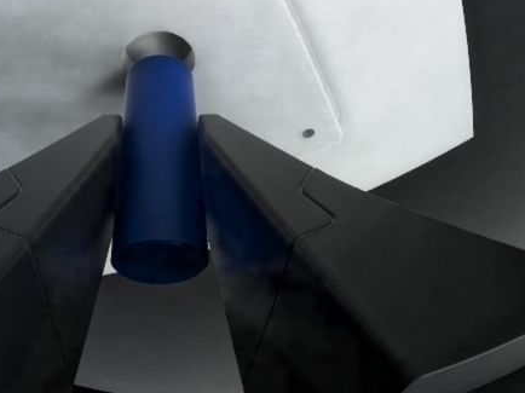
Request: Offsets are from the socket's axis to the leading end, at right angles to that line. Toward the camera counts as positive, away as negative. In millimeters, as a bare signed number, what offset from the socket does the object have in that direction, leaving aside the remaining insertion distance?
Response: -4
